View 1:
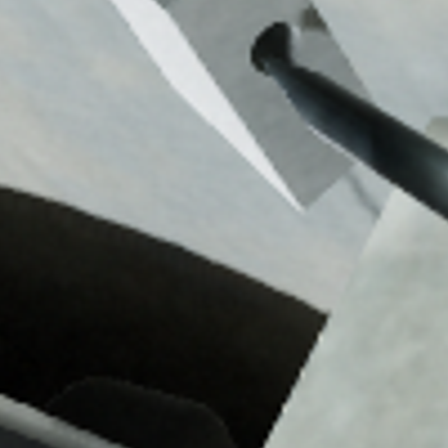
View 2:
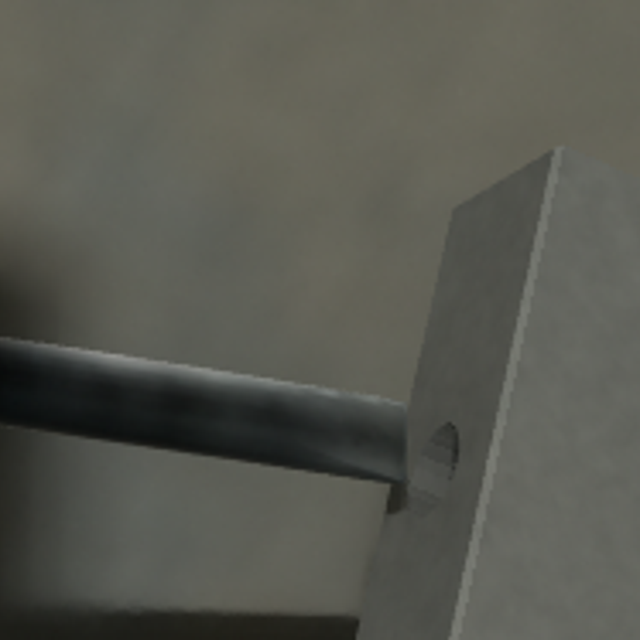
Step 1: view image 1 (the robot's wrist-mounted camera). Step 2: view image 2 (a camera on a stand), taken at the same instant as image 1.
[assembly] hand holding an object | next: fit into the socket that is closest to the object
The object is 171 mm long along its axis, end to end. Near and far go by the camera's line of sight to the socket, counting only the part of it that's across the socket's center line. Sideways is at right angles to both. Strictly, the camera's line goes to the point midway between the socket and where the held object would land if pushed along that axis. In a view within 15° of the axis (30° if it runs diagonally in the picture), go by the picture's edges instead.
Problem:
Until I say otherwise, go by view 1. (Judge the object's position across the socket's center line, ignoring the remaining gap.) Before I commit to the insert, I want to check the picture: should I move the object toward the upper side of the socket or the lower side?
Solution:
Move it toward the upper side in the picture.
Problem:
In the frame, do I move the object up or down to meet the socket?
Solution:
up
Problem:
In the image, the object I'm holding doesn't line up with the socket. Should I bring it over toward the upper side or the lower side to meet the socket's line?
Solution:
upper
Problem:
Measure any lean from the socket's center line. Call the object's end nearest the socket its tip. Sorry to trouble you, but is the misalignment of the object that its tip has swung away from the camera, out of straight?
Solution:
Yes
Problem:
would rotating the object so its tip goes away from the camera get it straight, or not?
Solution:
no
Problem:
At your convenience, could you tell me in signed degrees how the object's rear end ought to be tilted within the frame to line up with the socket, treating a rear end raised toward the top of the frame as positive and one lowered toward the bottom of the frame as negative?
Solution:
-5°
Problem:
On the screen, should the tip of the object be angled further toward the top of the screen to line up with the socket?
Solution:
Yes
